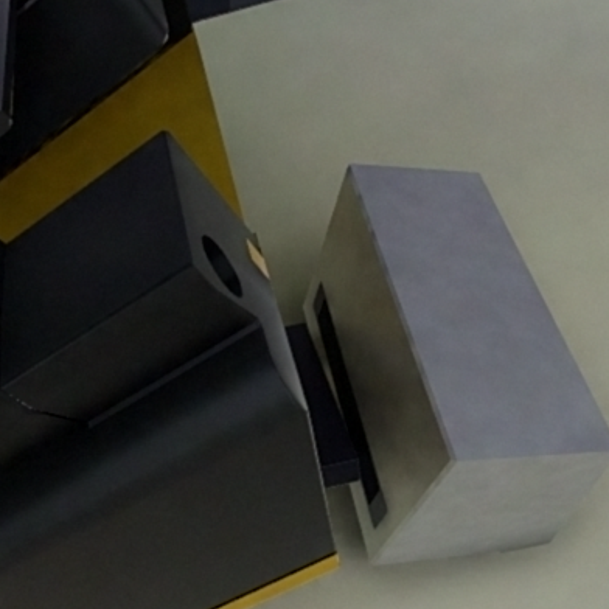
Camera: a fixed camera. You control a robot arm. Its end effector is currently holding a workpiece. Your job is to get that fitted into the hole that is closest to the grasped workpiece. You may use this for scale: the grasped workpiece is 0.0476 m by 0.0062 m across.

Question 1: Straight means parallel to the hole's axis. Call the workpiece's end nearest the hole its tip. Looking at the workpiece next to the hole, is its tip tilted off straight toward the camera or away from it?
Its tip is tilted off toward the camera.
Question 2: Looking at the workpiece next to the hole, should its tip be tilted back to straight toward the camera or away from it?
Its tip should be tilted back away from the camera.
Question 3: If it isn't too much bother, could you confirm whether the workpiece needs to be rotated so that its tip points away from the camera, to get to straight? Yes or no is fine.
Yes
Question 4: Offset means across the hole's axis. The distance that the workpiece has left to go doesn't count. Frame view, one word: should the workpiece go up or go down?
down
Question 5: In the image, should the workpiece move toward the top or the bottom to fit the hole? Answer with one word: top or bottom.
bottom
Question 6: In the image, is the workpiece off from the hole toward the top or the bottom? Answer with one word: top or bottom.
top
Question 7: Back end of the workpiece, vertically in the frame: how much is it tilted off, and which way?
10°, down
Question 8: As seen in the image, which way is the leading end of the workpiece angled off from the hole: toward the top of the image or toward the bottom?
top
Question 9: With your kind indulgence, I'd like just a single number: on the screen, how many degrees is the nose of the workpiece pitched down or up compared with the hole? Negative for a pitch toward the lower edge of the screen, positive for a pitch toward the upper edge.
+10°
